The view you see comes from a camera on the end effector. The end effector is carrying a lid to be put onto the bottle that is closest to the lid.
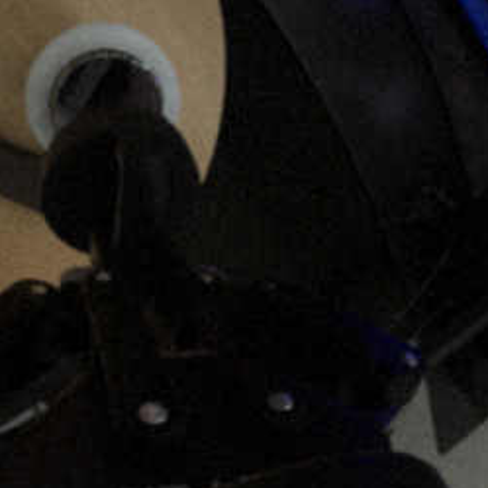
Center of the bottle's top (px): [109, 110]
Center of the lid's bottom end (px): [116, 171]
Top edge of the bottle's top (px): [111, 52]
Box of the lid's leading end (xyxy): [41, 104, 189, 228]

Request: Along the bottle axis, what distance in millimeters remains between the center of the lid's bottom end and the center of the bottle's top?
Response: Unclear from nearly end-on: probably 15 to 39 mm. A side view would help.
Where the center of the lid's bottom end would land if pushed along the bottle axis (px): [111, 155]

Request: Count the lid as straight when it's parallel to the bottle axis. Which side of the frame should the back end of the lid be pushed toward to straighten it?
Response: Left

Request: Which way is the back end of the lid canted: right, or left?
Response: It's canted right.

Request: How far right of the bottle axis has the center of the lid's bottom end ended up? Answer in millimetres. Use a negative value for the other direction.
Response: 2.1

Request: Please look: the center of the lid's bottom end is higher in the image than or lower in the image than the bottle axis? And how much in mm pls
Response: Lower, 23.1 mm

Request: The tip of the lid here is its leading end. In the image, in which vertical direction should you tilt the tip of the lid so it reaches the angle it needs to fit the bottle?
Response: Down
